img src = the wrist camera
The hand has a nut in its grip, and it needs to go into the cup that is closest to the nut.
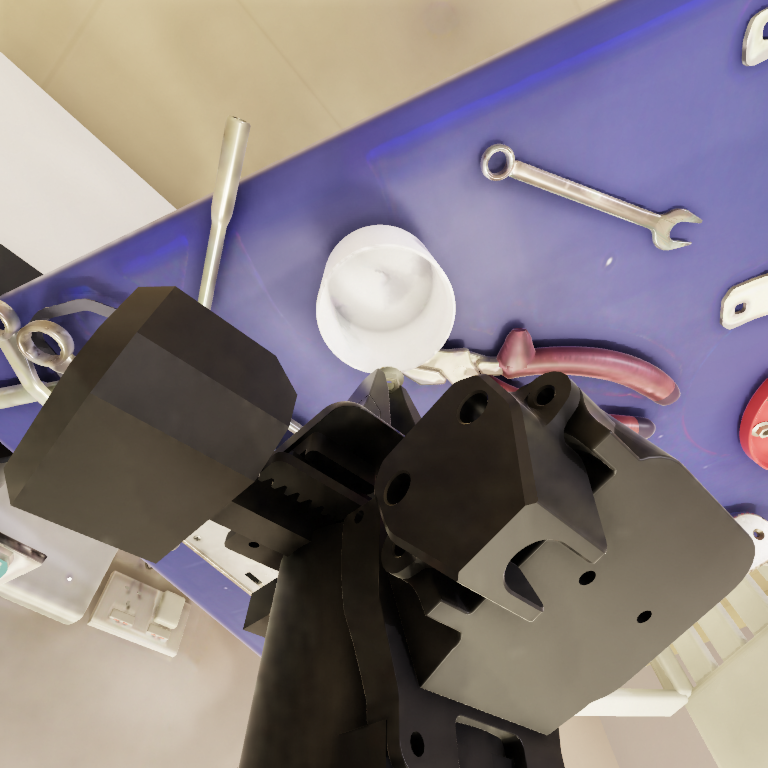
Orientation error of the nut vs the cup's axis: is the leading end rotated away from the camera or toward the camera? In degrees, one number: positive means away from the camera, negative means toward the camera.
-4

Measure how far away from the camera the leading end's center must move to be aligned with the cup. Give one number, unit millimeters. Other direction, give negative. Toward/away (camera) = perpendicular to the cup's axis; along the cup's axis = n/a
-18.8

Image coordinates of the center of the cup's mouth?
(386,315)

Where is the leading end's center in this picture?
(388,378)

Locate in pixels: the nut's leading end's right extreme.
(403,376)

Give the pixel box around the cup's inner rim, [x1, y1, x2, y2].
[319, 247, 452, 372]

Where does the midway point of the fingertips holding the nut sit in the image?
(380,383)

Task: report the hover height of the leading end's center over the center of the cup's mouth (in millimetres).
26.0

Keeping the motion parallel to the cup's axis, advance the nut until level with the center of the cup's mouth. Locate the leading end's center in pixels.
(384,350)

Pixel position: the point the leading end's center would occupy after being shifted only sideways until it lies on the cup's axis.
(390,340)
